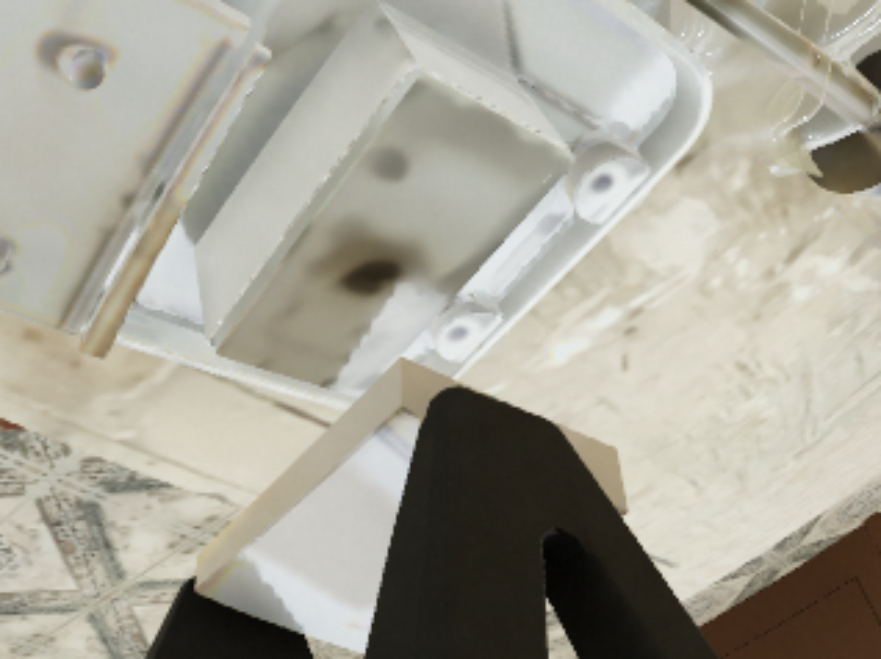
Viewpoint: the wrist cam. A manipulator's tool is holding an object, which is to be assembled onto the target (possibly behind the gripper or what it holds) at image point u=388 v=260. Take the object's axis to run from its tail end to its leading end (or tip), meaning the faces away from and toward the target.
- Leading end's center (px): x=388, y=512
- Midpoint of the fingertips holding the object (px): x=343, y=511
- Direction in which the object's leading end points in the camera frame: [0.00, -0.67, 0.74]
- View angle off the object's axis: 59°
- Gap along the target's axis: 24.2 mm
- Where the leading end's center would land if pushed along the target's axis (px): x=351, y=354

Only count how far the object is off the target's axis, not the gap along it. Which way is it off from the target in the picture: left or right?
Left

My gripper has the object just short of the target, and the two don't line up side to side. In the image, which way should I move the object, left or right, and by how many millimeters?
Right, 7.2 mm

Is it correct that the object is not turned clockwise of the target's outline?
Yes

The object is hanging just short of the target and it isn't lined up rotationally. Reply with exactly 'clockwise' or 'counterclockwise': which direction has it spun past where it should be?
counterclockwise

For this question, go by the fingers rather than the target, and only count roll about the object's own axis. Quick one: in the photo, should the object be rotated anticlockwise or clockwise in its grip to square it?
It should be rotated clockwise in its grip.

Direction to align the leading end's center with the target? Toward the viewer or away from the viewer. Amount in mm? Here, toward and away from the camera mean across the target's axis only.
14.5 mm toward

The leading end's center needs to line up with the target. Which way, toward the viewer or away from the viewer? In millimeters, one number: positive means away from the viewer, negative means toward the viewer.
-14.5

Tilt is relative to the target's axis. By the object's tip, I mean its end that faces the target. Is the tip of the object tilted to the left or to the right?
The tip is tilted to the right.

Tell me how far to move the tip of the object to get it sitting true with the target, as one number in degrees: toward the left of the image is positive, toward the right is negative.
12°

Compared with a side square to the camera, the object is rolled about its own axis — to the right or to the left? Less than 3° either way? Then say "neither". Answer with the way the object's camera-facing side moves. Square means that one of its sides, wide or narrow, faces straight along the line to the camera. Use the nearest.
Right
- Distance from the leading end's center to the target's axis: 16.2 mm
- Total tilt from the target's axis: 12°
